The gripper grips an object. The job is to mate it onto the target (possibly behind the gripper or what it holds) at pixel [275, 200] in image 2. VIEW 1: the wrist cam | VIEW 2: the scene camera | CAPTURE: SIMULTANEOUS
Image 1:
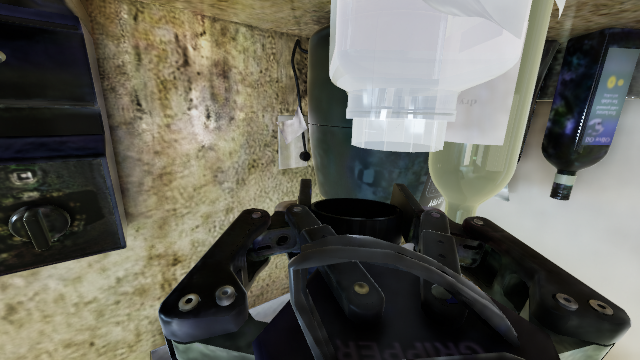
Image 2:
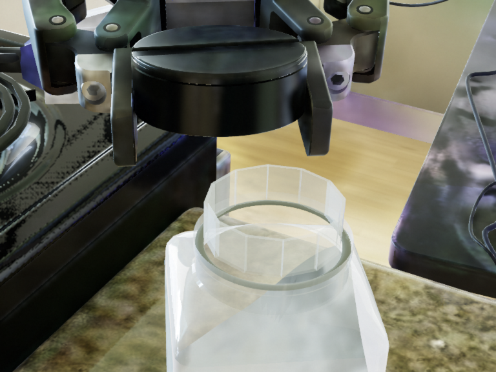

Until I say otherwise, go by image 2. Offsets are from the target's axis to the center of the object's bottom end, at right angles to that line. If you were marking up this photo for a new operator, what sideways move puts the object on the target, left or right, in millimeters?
Right, 19.5 mm

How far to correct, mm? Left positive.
-19.5 mm

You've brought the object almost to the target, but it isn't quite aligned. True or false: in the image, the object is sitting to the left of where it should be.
True

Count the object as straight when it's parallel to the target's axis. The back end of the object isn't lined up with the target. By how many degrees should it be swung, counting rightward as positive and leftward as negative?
+1.6°

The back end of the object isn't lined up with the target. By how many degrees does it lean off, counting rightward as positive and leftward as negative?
-1.6°

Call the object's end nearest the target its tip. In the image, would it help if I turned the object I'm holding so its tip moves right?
No

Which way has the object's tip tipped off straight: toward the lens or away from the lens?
Toward the lens, by 7.3°.

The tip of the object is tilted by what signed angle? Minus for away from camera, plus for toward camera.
+7.3°

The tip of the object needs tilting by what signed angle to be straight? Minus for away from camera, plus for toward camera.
-7.3°

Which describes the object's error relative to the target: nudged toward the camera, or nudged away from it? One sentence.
It's nudged toward the camera.

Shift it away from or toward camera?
Away

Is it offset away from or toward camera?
Toward
